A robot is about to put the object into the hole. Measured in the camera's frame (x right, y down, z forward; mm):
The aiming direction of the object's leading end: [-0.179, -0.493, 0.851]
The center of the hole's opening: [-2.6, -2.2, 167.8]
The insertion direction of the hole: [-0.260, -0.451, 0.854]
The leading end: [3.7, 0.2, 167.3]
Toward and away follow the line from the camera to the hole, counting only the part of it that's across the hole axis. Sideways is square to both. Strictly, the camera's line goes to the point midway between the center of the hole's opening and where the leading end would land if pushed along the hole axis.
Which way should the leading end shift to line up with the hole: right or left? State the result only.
left

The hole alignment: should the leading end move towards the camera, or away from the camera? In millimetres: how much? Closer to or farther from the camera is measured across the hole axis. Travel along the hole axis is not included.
4 mm towards

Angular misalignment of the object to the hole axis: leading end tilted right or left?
right
